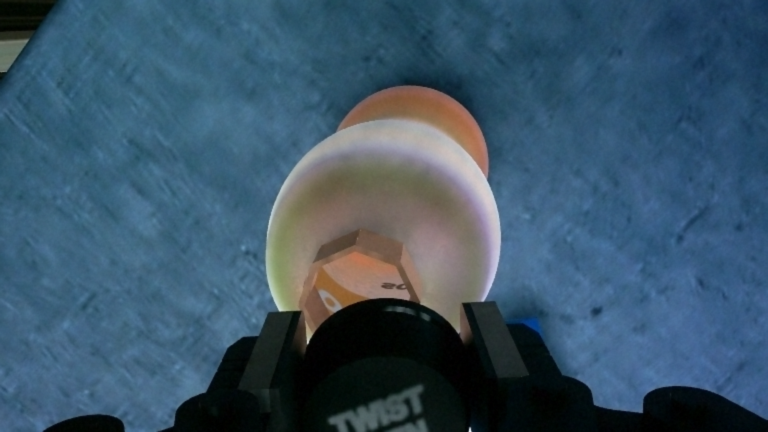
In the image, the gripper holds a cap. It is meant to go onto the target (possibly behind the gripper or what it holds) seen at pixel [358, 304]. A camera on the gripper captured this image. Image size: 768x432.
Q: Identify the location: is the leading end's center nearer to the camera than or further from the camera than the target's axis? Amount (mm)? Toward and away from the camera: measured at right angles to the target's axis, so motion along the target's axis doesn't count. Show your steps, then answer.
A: Leading end at (385, 369), target at (358, 304)
Gap along the axis ≈ 19.5 mm
Pushed straight on, it lands at (391, 330)
Its miss has a component of 18.5 px further from the camera
Scale that way ≈ 4.17 px/mm
Offset = 18.5 / 4.17 = 4.4 mm
Answer: Further, 4.4 mm
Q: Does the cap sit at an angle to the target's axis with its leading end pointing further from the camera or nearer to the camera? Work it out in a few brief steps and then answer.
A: Leading end at (385, 369)
10 mm back along its center line: (386, 401)
If it were straight, that would be at (381, 393)
The difference has a component of 6.3 px further from the camera
At about 4.84 px/mm, that's 6.3 / 4.84 = 1.3 mm
Its back end leans asin(1.3 / 10) = 7° that way, so its leading end points nearer to the camera
Answer: Nearer
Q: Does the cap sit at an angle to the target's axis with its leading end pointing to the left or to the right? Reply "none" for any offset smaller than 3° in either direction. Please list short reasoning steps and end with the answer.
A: Leading end at (385, 369)
10 mm back along its center line: (386, 401)
If it were straight, that would be at (381, 393)
The difference has a component of 6.3 px to the right
At about 5.37 px/mm, that's 6.3 / 5.37 = 1.2 mm
Its back end leans asin(1.2 / 10) = 7° that way, so its leading end points to the left
Answer: Left
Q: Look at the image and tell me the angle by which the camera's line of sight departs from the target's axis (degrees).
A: 22°
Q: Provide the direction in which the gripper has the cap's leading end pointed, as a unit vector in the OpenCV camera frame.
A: [-0.01, -0.40, 0.92]
